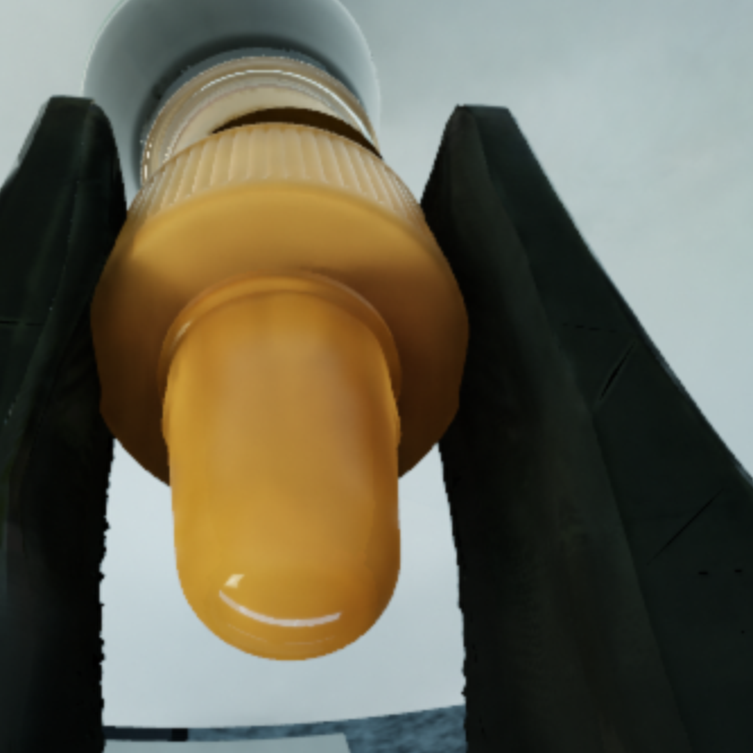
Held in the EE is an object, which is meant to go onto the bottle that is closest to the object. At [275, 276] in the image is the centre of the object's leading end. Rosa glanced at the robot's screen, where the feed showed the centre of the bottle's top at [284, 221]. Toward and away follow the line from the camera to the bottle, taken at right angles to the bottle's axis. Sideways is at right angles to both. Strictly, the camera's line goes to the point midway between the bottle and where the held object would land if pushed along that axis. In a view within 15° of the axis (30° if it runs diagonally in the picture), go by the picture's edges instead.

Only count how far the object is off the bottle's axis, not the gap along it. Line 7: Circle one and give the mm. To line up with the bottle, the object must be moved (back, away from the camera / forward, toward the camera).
Forward, toward the camera, 1.2 mm
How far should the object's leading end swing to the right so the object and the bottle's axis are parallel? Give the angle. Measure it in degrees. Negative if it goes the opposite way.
-7
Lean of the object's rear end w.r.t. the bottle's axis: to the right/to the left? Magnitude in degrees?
left, 7°
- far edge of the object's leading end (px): [330, 402]
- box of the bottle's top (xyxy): [165, 106, 398, 327]
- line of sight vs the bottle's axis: 20°
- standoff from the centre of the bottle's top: 10.0 mm
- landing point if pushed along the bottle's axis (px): [262, 242]
